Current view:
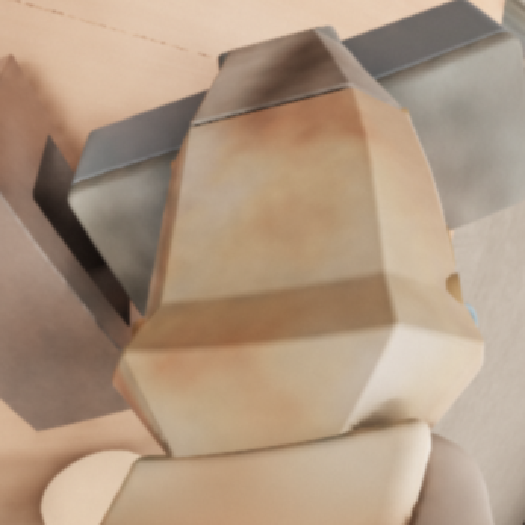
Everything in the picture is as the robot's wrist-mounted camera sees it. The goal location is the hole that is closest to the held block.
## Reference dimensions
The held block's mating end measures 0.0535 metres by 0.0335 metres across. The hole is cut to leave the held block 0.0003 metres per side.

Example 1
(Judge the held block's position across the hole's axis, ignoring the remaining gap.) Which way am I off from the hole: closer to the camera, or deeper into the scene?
Deeper into the scene.

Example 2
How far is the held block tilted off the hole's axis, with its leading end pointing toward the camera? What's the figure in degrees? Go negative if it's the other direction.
-5

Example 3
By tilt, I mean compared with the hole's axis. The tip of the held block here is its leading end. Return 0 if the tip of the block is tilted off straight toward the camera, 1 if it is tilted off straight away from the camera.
1

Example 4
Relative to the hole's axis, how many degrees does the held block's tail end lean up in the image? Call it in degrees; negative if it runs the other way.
-6

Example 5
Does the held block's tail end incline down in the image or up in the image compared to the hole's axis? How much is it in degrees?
6° down
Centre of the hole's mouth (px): (87, 231)
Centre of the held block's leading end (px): (113, 229)
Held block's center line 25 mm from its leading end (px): (190, 207)
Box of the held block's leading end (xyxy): [62, 134, 151, 322]
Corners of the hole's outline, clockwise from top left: (48, 132), (129, 256), (130, 328), (31, 196)
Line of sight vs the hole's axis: 70°
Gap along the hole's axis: 5.8 mm
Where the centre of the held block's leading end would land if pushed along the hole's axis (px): (96, 236)
